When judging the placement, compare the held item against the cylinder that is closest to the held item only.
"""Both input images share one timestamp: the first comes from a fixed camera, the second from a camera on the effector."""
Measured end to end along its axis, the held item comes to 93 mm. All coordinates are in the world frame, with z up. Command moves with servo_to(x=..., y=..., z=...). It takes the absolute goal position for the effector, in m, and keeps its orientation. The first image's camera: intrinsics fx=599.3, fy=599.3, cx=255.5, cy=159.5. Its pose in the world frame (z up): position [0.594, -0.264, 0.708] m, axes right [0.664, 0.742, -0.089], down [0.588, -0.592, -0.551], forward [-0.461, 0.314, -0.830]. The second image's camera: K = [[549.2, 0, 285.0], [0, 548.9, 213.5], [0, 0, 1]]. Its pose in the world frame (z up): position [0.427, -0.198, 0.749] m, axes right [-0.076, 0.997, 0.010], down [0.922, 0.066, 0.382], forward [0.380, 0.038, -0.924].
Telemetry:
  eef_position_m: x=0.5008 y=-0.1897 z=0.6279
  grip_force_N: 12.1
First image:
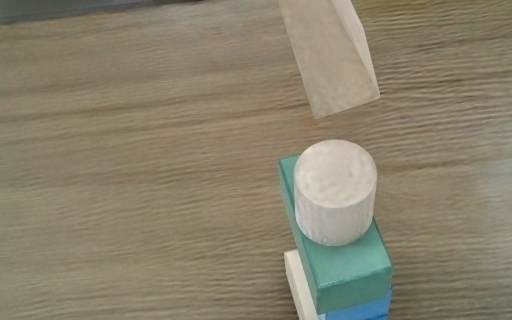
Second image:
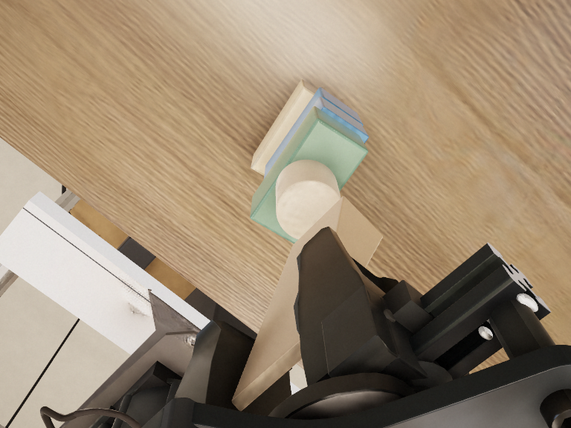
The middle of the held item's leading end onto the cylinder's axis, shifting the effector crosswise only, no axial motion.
servo_to(x=0.5072, y=-0.1965, z=0.6279)
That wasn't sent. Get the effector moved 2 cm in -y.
servo_to(x=0.5008, y=-0.2097, z=0.6279)
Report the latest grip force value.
12.1 N
